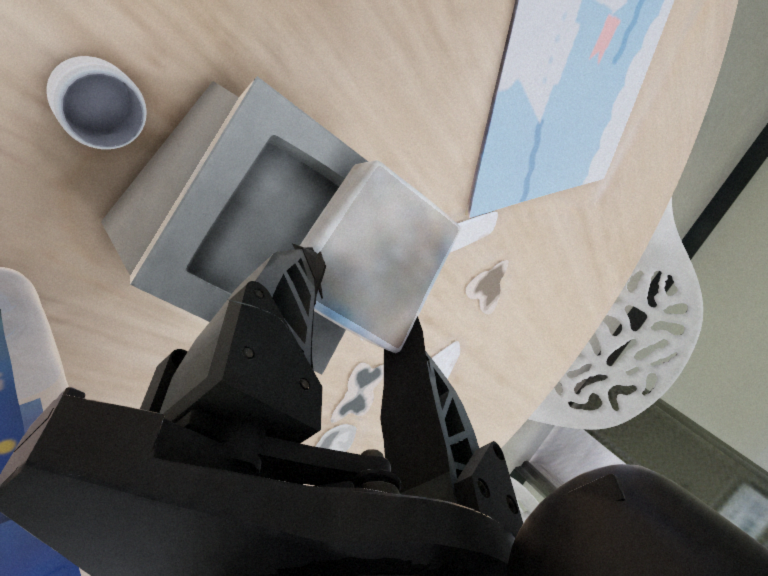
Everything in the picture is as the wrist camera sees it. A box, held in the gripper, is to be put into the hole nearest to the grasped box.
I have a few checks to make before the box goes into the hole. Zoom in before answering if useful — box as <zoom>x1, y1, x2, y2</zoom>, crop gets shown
<zoom>100, 0, 550, 450</zoom>
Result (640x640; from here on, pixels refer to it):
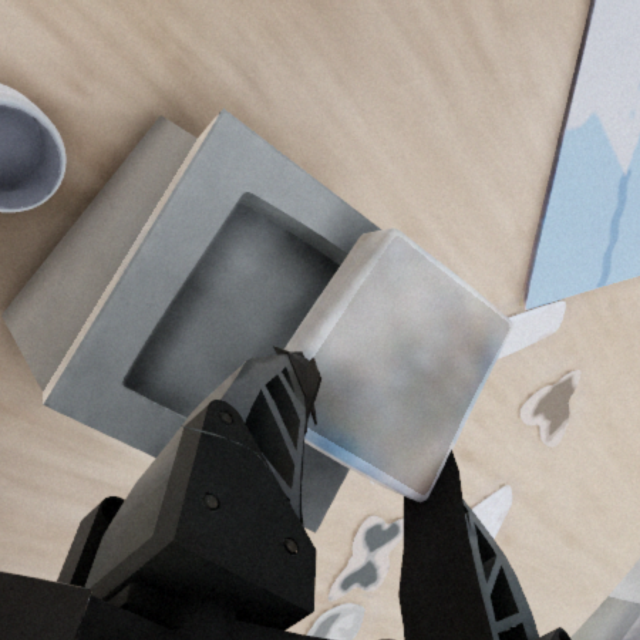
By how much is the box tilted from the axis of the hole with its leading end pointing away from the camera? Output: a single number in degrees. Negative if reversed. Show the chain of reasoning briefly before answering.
If it were straight, the box would be seen about 25° from end-on
It's seen about 30° from end-on
Its tail end leans 30 - 25 = 5° farther from the camera, so its leading end points closer to the camera
=> -5
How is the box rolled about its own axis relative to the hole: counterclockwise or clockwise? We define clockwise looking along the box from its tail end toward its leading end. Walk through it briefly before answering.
Across its leading end, its midline runs from (317,450) to (418,277)
Matched to the hole, that would run from (323,454) to (414,273)
So it's rolled about 4° clockwise
=> clockwise
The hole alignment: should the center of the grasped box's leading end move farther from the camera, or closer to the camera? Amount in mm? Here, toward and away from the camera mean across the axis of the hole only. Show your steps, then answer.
Leading end at (369,361), hole at (267,331)
Gap along the axis ≈ 5.3 mm
Pushed straight in, it lands at (362,360)
Its miss has a component of 97.3 px farther from the camera
Scale that way ≈ 3.19 px/mm
Offset = 97.3 / 3.19 = 30.5 mm
=> closer, 30.5 mm
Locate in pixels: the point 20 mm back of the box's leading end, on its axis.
(406,363)
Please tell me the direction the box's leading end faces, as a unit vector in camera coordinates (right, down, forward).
[-0.54, -0.09, 0.83]
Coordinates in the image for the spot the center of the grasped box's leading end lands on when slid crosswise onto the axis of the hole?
(272,331)
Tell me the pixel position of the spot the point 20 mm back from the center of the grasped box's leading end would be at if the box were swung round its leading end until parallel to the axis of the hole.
(400,364)
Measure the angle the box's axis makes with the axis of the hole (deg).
5 degrees
